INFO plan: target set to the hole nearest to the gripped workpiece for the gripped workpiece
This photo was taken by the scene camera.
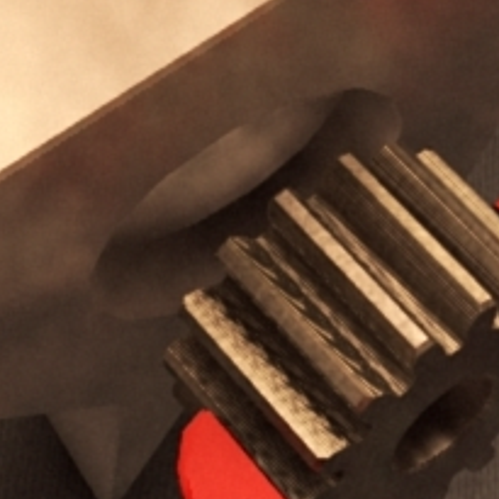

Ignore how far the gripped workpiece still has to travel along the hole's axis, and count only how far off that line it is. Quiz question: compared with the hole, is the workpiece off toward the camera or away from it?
Toward it

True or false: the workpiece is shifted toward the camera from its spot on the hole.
True

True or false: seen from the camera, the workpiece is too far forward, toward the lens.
True

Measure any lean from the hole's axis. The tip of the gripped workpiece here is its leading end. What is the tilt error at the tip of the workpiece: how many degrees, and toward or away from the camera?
7° away from the camera

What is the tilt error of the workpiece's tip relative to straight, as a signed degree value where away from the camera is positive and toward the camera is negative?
+7°

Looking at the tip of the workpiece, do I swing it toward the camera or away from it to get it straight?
Toward

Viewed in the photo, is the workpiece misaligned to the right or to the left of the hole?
Right

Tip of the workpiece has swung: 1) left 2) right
1

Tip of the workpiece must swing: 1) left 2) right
2
